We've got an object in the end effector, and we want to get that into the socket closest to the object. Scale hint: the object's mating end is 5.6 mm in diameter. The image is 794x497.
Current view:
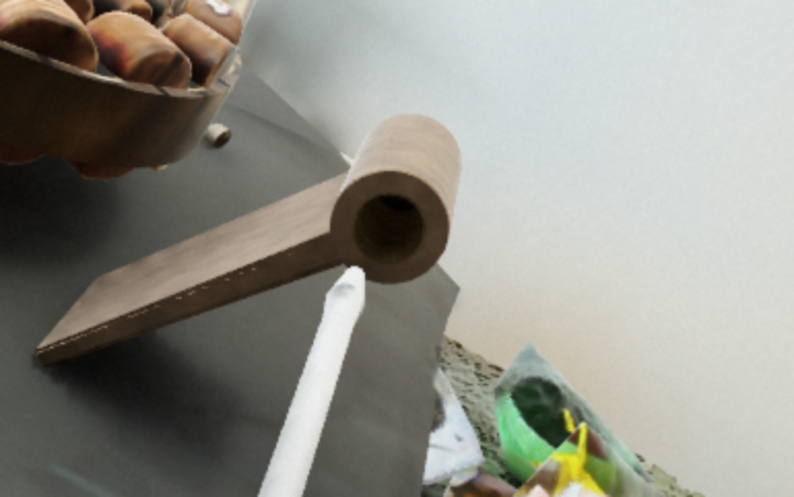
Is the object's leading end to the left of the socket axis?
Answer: Yes
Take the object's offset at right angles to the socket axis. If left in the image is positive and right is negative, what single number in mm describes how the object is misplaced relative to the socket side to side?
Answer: +3 mm
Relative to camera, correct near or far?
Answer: Near
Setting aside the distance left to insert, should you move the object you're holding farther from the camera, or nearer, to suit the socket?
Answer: Nearer
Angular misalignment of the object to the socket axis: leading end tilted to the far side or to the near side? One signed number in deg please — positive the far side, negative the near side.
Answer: -1.2
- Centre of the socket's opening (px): (388, 228)
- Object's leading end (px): (354, 276)
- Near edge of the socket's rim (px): (399, 196)
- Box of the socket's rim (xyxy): [353, 194, 424, 261]
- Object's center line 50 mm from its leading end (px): (310, 411)
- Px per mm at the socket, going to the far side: 6.3
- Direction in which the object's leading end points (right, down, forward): [0.26, -0.41, 0.88]
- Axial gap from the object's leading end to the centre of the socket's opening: 8 mm
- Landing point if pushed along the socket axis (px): (360, 259)
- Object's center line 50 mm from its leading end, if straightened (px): (310, 403)
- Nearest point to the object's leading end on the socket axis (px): (383, 244)
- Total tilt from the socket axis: 1.2°
